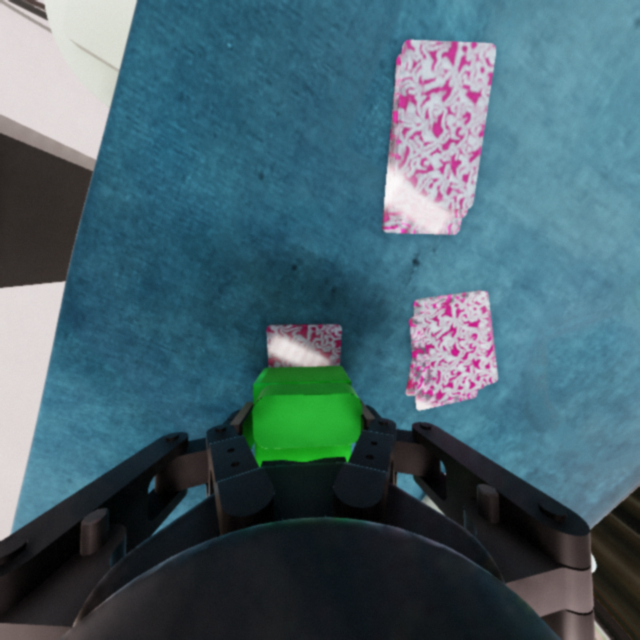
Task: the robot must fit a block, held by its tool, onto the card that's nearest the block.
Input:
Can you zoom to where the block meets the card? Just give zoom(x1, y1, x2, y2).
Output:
zoom(200, 250, 460, 510)
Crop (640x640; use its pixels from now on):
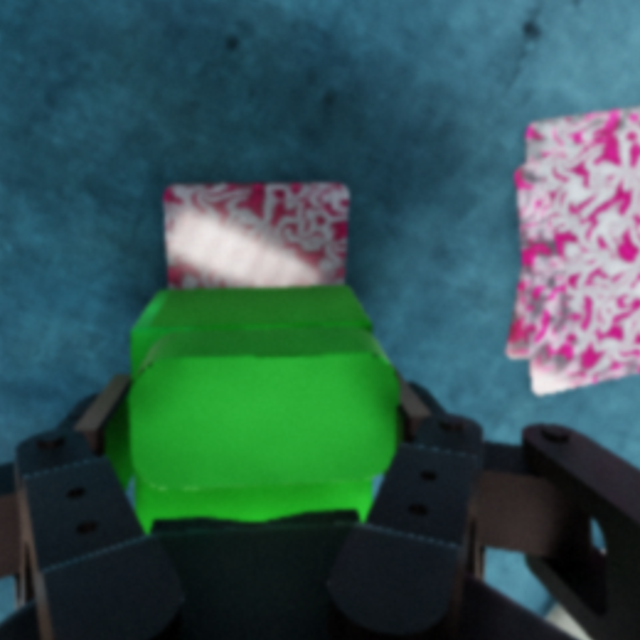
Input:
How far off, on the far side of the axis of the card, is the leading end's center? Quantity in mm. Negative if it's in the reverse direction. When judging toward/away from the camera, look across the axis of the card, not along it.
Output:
20
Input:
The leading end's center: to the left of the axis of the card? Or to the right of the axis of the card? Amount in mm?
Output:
1 mm left
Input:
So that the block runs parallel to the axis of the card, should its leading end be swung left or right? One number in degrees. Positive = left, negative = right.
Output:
0.9
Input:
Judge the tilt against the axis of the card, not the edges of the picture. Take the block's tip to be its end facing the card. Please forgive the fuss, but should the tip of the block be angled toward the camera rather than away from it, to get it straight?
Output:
Yes
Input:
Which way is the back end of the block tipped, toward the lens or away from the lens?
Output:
Toward the lens
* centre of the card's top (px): (257, 310)
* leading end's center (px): (255, 383)
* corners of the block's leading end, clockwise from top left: (157, 289), (349, 284), (349, 472), (161, 482)
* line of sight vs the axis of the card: 30.6°
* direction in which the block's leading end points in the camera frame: [-0.07, -0.06, 1.00]
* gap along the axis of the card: 10 mm
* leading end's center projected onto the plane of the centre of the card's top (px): (255, 363)
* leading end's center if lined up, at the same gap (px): (258, 327)
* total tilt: 12.8°
